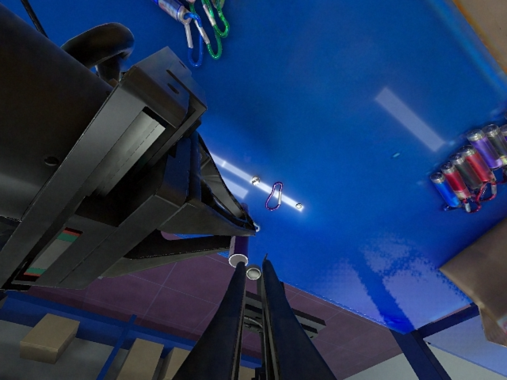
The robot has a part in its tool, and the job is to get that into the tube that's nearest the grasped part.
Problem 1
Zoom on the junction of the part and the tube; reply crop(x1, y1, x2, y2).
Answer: crop(210, 220, 310, 320)
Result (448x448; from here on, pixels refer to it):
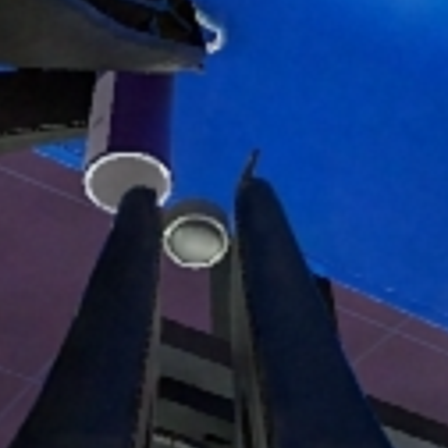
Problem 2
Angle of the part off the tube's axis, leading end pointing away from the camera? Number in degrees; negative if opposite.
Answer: +9.3
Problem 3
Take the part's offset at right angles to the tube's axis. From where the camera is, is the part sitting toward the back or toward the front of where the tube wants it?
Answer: front
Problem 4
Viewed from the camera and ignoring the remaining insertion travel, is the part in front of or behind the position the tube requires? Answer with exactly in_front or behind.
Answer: in_front
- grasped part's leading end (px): (195, 223)
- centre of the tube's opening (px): (128, 183)
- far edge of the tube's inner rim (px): (127, 210)
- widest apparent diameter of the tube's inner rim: 77 px
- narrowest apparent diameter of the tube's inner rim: 54 px
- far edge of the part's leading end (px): (194, 250)
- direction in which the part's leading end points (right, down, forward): [0.01, -0.31, 0.95]
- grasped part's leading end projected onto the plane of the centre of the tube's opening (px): (195, 171)
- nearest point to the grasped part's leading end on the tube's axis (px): (123, 236)
